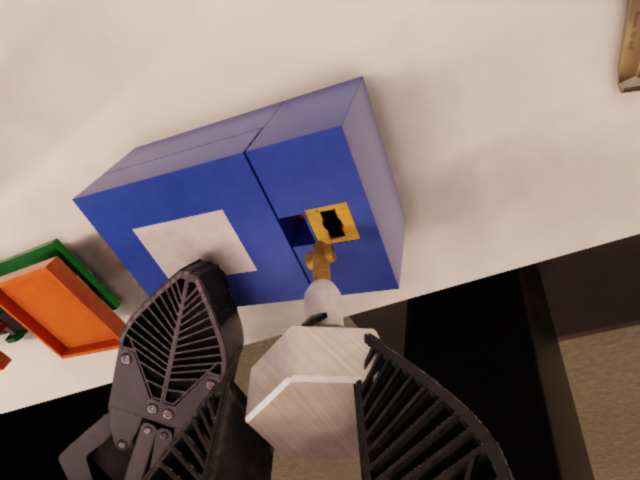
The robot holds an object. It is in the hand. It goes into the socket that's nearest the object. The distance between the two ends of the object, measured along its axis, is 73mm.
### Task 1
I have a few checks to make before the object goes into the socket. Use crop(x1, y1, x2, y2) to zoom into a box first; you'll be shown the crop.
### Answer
crop(260, 200, 420, 360)
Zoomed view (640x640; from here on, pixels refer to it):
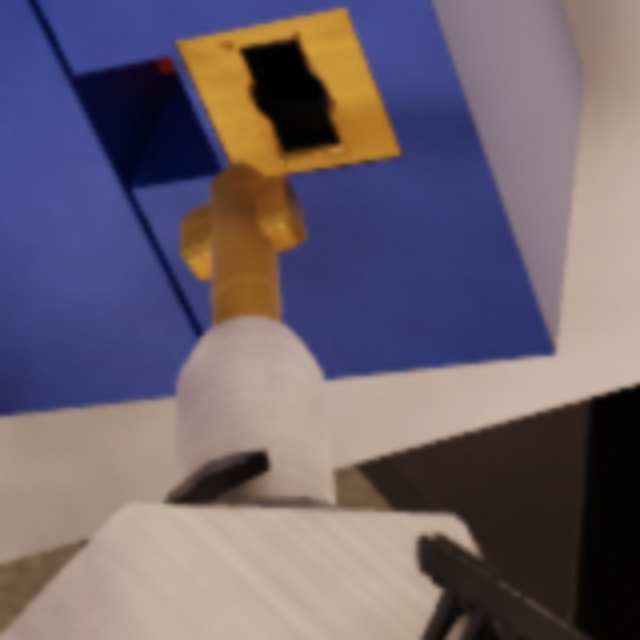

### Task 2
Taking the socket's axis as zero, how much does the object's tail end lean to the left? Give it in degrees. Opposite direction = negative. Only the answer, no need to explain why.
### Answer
-13

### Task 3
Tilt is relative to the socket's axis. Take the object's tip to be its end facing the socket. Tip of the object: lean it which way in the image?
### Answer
Right

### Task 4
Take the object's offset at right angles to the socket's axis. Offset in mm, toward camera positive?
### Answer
-3 mm

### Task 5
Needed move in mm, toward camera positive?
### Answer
3 mm

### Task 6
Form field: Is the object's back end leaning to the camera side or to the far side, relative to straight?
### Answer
The back end leans 6° to the camera side.

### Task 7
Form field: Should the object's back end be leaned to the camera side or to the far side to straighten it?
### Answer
The back end should be leaned 6° to the far side.

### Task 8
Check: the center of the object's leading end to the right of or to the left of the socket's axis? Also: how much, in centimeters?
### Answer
0.2 cm left

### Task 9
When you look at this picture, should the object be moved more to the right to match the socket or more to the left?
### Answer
right

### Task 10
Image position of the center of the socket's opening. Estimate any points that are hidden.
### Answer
(289, 99)

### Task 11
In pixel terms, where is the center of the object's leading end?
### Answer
(239, 172)

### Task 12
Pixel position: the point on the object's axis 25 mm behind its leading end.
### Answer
(248, 354)

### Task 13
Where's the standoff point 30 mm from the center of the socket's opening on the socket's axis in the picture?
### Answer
(221, 306)

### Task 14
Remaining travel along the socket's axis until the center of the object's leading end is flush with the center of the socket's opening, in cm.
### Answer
1.0 cm

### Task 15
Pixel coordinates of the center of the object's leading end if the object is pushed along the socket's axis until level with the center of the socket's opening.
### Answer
(260, 112)
